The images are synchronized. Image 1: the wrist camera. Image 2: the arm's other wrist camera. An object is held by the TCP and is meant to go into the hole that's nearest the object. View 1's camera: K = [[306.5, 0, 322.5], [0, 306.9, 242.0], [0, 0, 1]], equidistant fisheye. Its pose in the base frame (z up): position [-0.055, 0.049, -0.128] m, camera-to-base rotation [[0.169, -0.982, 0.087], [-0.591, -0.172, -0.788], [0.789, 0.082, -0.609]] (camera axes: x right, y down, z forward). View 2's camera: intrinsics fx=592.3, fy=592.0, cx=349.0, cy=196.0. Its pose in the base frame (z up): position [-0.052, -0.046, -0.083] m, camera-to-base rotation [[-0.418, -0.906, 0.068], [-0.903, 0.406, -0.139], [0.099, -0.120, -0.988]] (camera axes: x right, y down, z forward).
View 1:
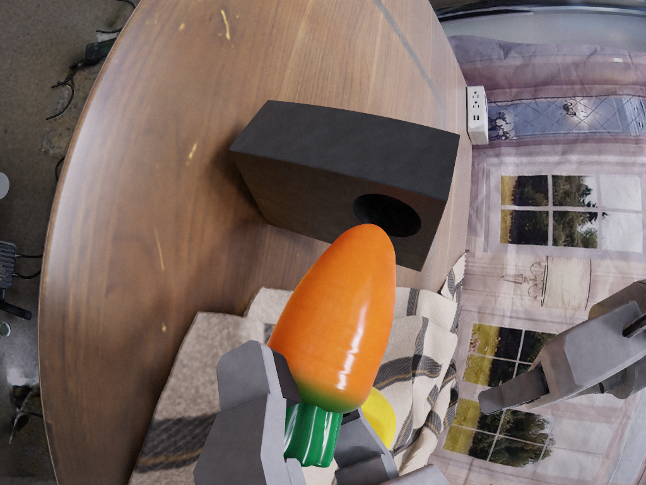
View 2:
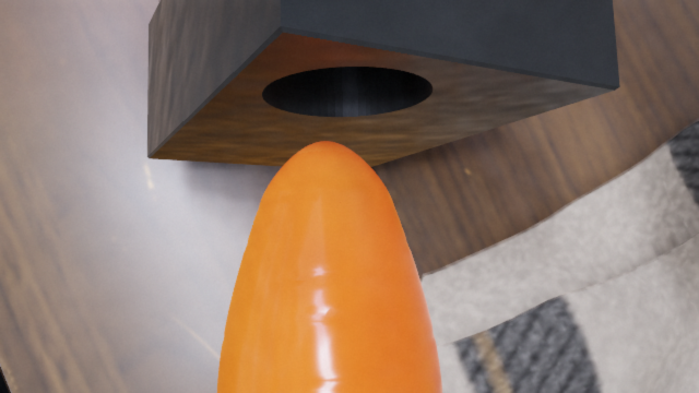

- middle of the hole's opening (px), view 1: (386, 217)
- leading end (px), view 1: (374, 227)
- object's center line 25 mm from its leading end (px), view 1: (353, 281)
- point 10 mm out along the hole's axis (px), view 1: (379, 236)
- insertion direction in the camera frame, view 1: [0.39, -0.84, 0.39]
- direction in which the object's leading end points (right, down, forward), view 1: [0.38, -0.83, 0.40]
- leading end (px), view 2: (325, 142)
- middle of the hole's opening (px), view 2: (347, 95)
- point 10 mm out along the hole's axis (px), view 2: (348, 149)
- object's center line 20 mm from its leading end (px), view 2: (327, 253)
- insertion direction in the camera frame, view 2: [-0.03, -0.99, 0.12]
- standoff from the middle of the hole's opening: 8 mm
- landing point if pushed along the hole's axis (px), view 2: (323, 96)
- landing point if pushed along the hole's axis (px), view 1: (381, 210)
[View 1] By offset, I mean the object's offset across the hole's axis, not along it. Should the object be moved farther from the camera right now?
Yes
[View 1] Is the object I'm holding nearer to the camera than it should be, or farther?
It's nearer than it should be.
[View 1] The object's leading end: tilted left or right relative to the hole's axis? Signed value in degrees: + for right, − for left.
0
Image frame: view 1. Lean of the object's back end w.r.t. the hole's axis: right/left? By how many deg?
0°
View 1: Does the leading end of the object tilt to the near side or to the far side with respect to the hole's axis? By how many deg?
0°
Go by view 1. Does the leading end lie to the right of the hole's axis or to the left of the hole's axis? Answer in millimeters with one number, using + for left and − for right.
3
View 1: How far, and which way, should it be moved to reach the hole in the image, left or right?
3 mm right
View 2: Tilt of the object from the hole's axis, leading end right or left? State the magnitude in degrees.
0°
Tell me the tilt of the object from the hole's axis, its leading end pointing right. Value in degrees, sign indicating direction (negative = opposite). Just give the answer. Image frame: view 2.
0
